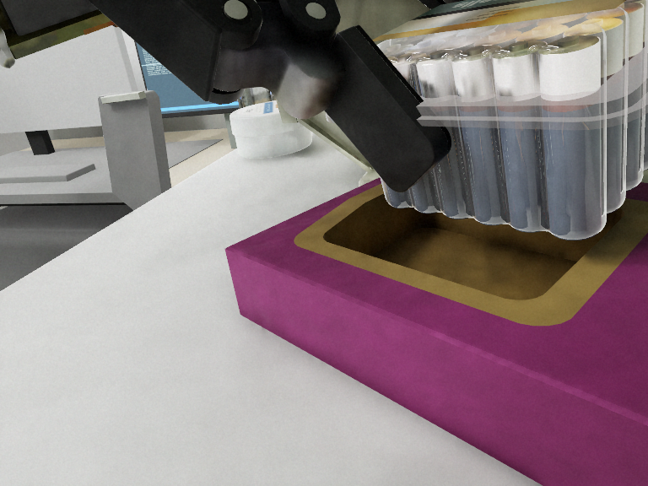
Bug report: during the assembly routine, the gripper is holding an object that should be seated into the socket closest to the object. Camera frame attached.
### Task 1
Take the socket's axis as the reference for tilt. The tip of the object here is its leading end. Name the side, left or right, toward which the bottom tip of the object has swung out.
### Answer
right

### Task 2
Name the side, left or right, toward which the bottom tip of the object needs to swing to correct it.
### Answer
left

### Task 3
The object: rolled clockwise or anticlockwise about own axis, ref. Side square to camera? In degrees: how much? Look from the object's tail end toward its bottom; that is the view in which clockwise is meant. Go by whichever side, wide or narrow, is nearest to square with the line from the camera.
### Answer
Clockwise, 31 degrees

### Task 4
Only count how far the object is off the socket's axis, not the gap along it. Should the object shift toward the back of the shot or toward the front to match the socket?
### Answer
Toward the front

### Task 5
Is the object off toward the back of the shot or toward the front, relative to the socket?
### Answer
Toward the back

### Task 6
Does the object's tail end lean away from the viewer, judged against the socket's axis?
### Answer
No

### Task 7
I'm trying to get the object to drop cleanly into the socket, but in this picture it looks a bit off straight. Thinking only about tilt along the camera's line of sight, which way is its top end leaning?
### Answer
Toward the camera

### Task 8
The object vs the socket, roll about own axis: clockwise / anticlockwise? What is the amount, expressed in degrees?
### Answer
Clockwise, 1 degree

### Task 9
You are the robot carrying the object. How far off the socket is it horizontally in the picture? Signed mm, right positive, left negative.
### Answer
+14.3 mm

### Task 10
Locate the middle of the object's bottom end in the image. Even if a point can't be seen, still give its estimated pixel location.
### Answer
[512, 173]

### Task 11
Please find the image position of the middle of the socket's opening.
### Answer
[459, 221]

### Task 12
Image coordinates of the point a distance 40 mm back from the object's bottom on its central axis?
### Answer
[496, 28]

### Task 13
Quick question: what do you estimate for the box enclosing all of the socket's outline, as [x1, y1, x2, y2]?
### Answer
[325, 177, 624, 298]

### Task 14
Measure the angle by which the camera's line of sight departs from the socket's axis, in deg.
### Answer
67 degrees

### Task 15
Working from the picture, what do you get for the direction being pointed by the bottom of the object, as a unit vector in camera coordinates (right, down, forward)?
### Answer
[0.28, 0.83, 0.49]

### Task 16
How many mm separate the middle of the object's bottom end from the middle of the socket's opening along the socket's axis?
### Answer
10.7 mm

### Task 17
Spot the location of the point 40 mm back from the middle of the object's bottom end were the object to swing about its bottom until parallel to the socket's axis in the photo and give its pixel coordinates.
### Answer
[517, 21]

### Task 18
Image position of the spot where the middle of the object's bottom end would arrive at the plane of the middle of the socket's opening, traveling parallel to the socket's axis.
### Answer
[510, 208]
